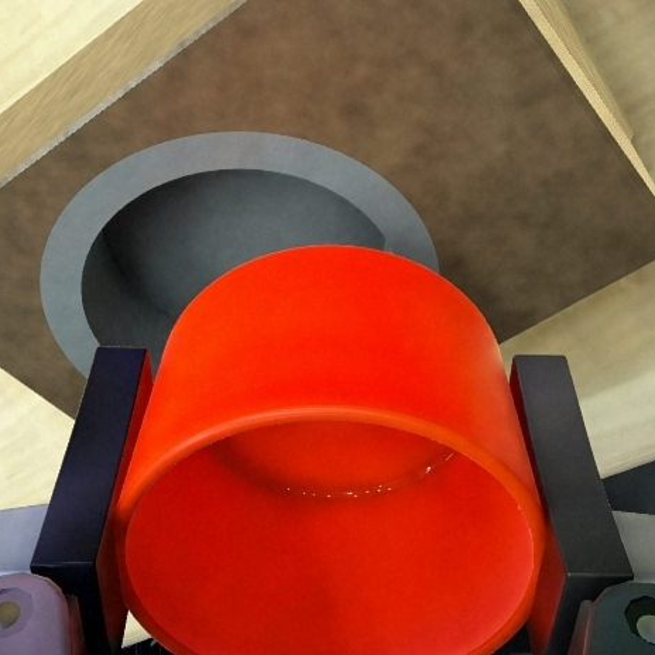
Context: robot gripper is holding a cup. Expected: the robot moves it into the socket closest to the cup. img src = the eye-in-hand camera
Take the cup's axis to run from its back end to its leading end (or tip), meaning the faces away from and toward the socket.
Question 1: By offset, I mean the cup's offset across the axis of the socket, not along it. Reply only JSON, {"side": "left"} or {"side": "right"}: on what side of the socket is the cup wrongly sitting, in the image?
{"side": "right"}

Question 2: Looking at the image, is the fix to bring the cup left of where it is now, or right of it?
The fix is to bring it left.

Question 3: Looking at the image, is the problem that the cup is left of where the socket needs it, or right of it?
It's right of it.

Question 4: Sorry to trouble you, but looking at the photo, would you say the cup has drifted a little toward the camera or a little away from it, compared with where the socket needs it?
toward

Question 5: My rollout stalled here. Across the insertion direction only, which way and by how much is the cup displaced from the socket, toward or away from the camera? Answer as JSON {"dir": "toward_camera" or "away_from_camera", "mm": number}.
{"dir": "toward_camera", "mm": 2.6}

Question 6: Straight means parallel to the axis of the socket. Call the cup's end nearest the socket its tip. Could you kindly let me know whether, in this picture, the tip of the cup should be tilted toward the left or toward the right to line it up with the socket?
The tip should be tilted toward the left.

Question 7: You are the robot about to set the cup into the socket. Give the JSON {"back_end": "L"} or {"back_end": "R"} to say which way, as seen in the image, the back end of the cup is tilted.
{"back_end": "L"}

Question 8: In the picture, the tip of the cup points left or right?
right

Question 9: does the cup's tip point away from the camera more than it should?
yes

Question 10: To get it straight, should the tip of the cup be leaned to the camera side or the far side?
Lean it 4° to the camera side.
